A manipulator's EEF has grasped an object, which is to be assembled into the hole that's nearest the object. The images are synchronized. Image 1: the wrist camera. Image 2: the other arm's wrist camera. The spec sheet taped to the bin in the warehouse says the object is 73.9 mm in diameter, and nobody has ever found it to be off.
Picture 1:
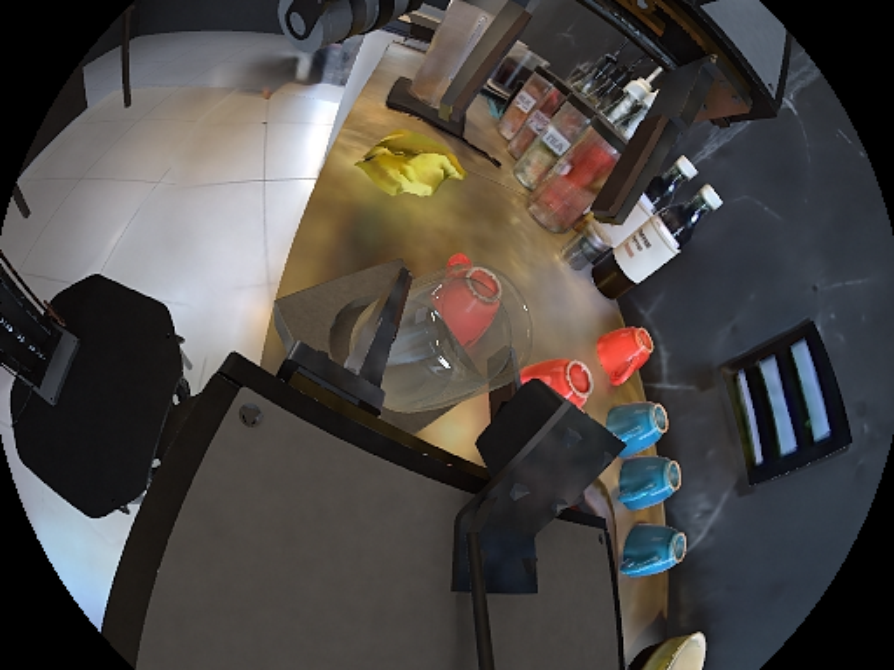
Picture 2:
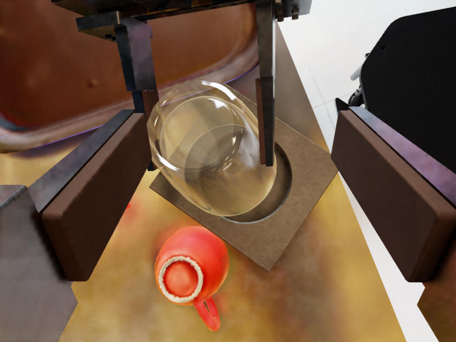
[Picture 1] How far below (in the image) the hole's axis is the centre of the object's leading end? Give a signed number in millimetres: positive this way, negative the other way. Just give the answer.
9.7
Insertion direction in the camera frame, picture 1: [-0.43, 0.44, 0.79]
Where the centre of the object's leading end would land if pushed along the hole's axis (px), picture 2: (228, 169)
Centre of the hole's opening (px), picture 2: (245, 176)
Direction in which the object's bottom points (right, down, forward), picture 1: [-0.54, 0.21, 0.82]
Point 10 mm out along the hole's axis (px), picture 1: (390, 336)
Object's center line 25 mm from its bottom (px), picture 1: (426, 345)

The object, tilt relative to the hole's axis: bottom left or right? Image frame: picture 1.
Left
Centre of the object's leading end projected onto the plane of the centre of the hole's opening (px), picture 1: (400, 359)
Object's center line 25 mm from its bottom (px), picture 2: (219, 158)

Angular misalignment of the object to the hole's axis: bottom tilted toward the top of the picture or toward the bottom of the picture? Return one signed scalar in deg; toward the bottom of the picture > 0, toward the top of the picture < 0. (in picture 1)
-13

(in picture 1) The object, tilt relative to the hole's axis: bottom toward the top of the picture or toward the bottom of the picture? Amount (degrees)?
13° up
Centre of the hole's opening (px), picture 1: (385, 343)
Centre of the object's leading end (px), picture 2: (227, 167)
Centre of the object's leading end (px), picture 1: (407, 352)

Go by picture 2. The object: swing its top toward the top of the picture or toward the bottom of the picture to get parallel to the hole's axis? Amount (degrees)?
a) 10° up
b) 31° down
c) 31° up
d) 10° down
d

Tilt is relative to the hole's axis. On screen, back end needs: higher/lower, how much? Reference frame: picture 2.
Lower, 10°
